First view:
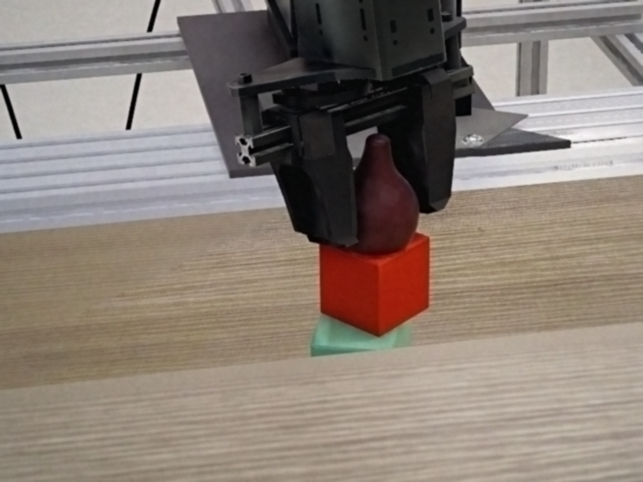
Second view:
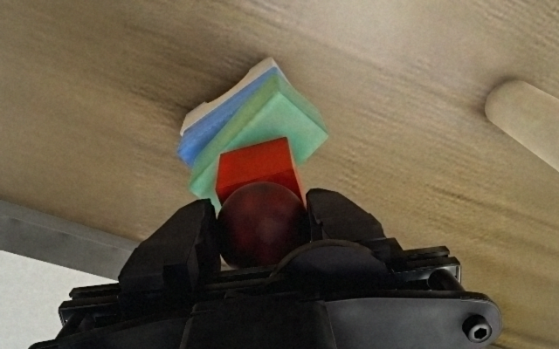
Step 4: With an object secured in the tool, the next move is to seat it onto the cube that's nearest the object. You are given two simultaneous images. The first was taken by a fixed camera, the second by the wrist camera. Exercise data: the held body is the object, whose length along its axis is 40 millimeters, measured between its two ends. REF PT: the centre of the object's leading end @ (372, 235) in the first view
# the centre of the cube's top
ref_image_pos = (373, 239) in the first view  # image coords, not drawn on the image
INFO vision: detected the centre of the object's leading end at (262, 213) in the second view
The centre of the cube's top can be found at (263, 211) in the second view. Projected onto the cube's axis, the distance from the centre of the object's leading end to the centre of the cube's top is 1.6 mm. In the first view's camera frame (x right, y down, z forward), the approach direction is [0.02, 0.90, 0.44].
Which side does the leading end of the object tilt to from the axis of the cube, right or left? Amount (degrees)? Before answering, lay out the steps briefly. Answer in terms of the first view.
Leading end at (372, 235)
30 mm back along its center line: (376, 160)
If it were straight, that would be at (371, 158)
The difference has a component of 5.1 px right
At about 2.88 px/mm, that's 5.1 / 2.88 = 1.8 mm
Its rear end leans asin(1.8 / 30) = 3° that way, so its leading end points left
Answer: left, 3°

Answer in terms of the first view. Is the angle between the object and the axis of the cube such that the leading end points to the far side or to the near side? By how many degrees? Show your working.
Leading end at (372, 235)
30 mm back along its center line: (376, 160)
If it were straight, that would be at (371, 158)
The difference has a component of 2.4 px to the near side
At about 1.16 px/mm, that's 2.4 / 1.16 = 2.1 mm
Its rear end leans asin(2.1 / 30) = 4° that way, so its leading end points to the far side
Answer: far side, 4°

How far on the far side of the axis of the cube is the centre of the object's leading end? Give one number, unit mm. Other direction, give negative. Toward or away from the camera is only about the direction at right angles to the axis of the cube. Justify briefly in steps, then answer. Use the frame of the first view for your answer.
The first view: leading end at (372, 235), cube at (373, 239)
The second view: leading end at (262, 213), cube at (263, 211)
Let g be the gap along the axis, d the offset away from the first view's camera, and s the offset to the right in the first view
s ≈ -0.6 mm
In the first view it looks 1.3 mm out along the axis: 0.9 g + 0.44 d = 1.3
In the second view it looks 0.8 mm out along the axis: 0.54 g - 0.68 d + 0.49 s = 0.8
Solving: g = 1.6 mm, d = -0.3 mm
Answer: -0.3

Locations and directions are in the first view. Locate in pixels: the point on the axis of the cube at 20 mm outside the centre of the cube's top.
(373, 188)

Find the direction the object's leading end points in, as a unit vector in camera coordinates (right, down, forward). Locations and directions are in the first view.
[-0.04, 0.86, 0.50]

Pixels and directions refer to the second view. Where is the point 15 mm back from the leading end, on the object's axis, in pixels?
(264, 242)

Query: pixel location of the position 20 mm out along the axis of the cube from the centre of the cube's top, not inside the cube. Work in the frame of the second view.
(265, 245)

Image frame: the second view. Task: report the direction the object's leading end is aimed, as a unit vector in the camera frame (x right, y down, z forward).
[-0.07, -0.55, 0.83]

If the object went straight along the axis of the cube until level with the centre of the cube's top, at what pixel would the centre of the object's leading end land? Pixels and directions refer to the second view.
(262, 211)

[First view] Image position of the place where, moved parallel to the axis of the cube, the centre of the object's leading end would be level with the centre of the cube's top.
(372, 239)
